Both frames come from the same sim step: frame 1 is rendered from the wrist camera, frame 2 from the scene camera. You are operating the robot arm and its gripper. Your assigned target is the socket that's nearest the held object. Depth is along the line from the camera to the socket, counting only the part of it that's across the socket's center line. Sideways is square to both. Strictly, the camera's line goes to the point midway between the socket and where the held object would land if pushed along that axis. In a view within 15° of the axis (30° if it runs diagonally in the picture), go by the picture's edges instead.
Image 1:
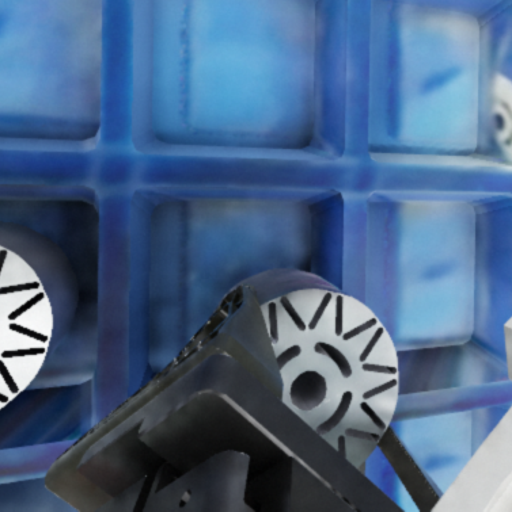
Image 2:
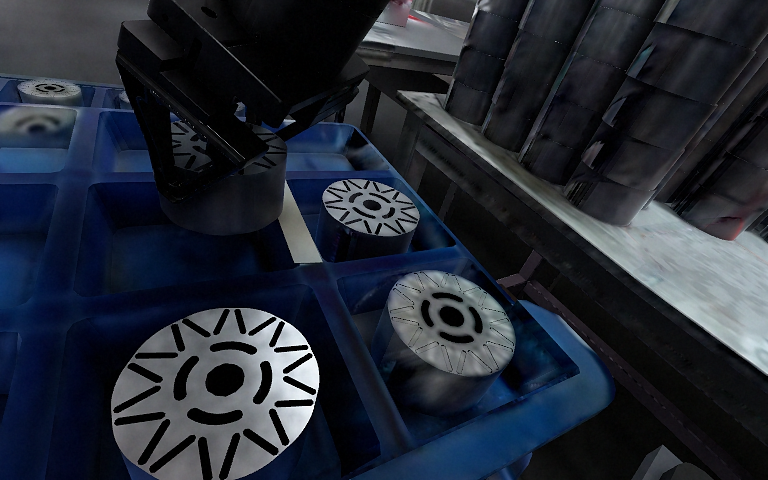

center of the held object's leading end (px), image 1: (281, 347)
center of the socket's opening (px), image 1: (243, 301)
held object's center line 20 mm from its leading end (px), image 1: (293, 366)
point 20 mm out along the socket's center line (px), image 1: (250, 315)
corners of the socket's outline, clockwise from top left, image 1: (130, 185), (344, 188), (340, 400), (126, 428)
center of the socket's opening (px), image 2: (192, 224)
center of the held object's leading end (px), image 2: (225, 199)
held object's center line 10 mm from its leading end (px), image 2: (225, 187)
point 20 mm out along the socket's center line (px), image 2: (190, 196)
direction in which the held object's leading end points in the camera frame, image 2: [-0.23, 0.77, 0.60]
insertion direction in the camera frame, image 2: [-0.25, 0.77, 0.59]
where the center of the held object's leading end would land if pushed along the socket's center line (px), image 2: (225, 205)
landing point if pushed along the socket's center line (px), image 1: (278, 343)
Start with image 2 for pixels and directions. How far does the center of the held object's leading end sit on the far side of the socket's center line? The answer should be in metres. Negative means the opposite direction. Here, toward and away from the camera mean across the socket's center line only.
+0.0196
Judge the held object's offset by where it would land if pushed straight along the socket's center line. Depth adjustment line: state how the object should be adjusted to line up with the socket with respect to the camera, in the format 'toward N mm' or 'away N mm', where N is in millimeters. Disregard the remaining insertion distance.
toward 19.6 mm
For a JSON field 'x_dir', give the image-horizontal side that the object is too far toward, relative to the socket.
right
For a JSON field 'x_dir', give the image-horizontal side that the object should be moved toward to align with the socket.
left
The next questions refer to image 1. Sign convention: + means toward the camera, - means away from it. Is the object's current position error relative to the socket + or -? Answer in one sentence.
The error is -.
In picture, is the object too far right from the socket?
Yes
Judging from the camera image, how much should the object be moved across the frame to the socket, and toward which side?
4.6 mm toward the left
